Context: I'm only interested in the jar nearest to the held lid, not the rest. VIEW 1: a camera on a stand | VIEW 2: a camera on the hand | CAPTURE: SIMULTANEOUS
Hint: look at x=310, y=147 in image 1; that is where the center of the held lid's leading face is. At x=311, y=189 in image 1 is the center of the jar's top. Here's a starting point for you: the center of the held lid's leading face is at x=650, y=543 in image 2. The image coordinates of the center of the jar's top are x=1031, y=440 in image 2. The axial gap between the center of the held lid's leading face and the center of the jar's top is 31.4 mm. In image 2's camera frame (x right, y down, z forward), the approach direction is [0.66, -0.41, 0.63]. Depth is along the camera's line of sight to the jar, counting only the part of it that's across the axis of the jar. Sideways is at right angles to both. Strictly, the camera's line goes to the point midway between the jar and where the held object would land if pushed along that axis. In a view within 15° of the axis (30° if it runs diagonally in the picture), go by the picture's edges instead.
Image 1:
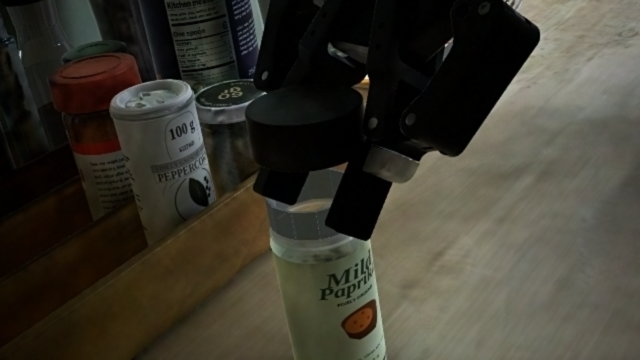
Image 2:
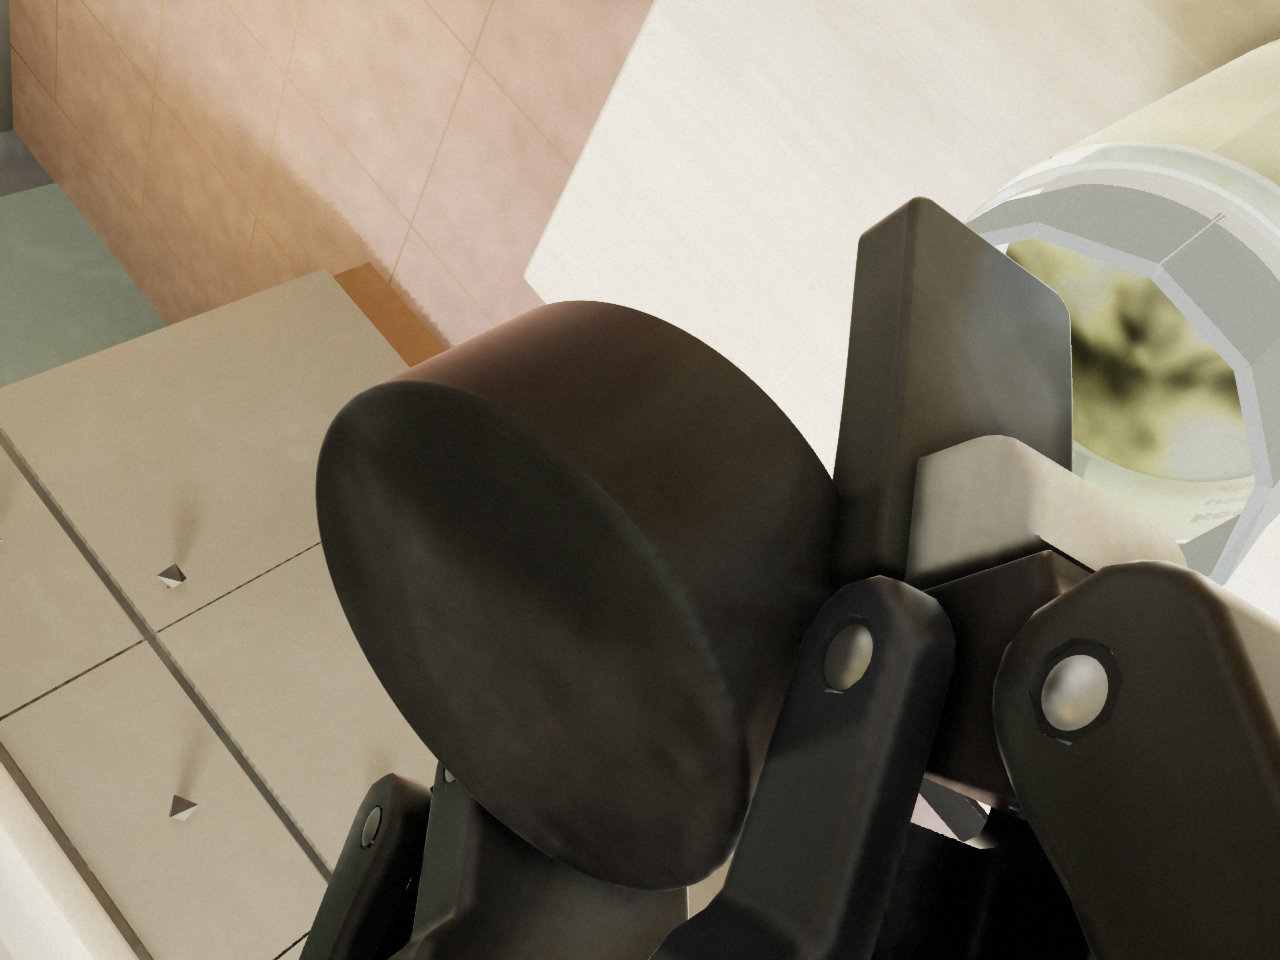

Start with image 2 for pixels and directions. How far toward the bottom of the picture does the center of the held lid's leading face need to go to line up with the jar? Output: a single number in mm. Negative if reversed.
14.3
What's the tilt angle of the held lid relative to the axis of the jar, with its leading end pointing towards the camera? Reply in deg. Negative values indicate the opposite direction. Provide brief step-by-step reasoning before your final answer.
If it were straight, the held lid would be seen about 53° from end-on
It's seen about 52° from end-on
Its tail end leans 53 - 52 = 1° nearer to the camera, so its leading end points further from the camera
Answer: -1
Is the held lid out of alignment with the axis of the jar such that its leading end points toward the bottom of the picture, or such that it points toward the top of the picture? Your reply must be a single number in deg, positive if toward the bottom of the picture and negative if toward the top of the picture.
-2
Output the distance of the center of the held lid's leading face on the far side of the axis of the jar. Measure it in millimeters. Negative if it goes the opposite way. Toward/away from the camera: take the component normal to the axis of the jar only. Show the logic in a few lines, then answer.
Image 2: leading end at x=650, y=543, jar at x=1031, y=440
Image 1: leading end at x=310, y=147, jar at x=311, y=189
Let g be the gap along the axis, d the offset away from image 2's camera, and s the offset downward in image 2
s ≈ -14.3 mm
In image 2 it looks 31.3 mm out along the axis: 0.57 g + 0.82 d + 0.09 s = 31.3
In image 1 it looks 17.2 mm out along the axis: 0.88 g - 0.33 d + 0.33 s = 17.2
Solving: g = 31.6 mm, d = 17.8 mm
Answer: 17.8
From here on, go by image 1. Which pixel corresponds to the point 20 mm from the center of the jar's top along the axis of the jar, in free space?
x=305, y=150
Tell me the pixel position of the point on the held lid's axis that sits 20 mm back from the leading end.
x=303, y=102
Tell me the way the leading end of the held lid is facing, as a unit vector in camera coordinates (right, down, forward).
[0.13, 0.90, 0.43]
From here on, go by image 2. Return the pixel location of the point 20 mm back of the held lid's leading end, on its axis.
x=499, y=657
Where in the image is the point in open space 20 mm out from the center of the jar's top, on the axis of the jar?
x=928, y=530
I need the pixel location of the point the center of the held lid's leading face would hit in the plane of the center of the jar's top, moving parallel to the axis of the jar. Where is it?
x=834, y=417
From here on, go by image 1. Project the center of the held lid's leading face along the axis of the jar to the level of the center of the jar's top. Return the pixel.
x=320, y=212
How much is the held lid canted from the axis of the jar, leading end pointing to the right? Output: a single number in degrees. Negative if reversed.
-1
